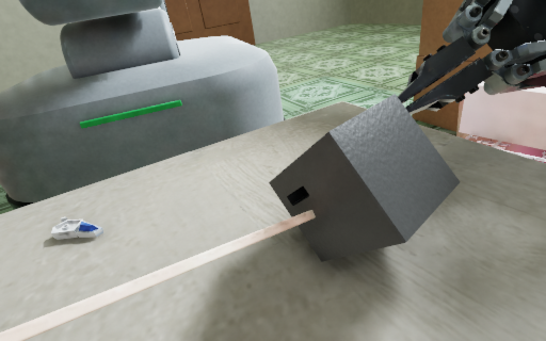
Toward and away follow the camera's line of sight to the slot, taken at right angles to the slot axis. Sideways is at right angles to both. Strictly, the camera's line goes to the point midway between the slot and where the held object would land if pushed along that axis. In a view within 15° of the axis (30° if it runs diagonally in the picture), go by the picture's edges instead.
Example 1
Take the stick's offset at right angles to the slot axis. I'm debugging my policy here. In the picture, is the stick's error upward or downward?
Downward
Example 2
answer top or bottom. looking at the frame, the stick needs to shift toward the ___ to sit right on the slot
top
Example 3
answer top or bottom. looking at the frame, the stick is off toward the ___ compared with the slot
bottom
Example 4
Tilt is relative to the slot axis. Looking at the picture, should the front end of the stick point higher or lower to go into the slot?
higher
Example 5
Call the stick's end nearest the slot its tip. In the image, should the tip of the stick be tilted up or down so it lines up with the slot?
up
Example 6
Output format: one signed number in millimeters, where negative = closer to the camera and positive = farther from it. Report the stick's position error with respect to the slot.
-1.4
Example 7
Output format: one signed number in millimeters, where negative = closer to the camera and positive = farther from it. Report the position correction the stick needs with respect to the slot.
1.4
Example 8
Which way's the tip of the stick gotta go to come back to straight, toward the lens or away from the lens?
Toward
